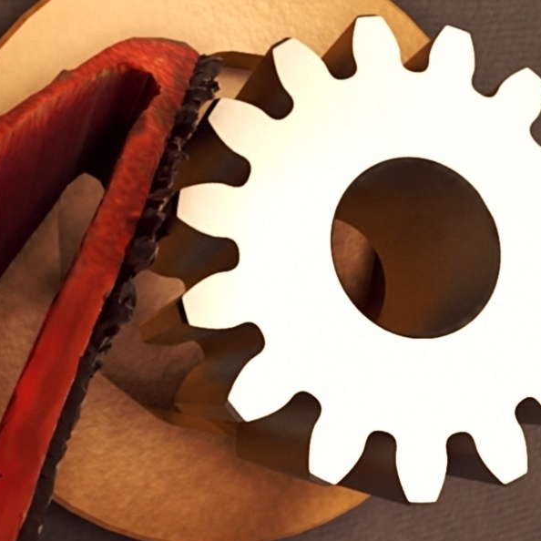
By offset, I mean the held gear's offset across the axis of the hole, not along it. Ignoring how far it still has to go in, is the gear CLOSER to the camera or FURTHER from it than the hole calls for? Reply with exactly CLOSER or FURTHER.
FURTHER
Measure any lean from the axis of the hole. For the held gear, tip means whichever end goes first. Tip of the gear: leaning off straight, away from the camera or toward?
Away
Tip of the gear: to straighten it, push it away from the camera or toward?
Toward
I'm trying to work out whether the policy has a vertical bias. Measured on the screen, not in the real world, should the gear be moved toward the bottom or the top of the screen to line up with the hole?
Top
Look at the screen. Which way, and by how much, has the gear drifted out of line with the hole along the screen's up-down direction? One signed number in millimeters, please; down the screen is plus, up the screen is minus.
+3.5 mm
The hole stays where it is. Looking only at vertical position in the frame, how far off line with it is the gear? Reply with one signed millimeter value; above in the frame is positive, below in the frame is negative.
-3.5 mm
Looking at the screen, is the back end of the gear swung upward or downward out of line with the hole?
upward
